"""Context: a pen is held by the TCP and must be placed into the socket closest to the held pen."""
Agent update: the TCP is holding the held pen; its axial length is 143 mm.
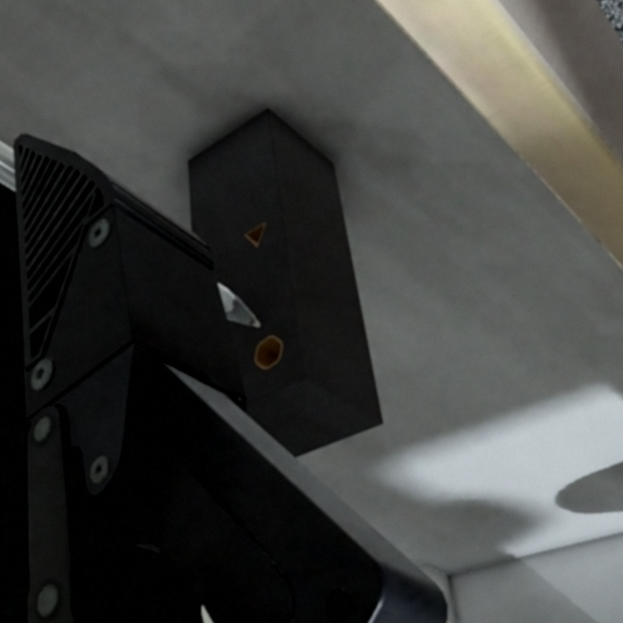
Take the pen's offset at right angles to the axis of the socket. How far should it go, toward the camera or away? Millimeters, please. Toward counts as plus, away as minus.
-5.8 mm
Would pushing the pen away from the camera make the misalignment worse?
No
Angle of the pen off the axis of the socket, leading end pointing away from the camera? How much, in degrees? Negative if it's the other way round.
-1.5
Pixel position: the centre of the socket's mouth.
(268, 352)
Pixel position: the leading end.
(258, 325)
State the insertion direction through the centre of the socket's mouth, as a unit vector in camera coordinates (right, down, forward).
[0.67, 0.43, 0.61]
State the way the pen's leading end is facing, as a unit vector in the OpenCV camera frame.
[0.68, 0.45, 0.59]
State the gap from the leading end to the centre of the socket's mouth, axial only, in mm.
14.2 mm
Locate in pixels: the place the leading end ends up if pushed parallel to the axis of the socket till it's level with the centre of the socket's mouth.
(290, 344)
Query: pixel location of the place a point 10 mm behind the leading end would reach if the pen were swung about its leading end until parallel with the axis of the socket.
(235, 311)
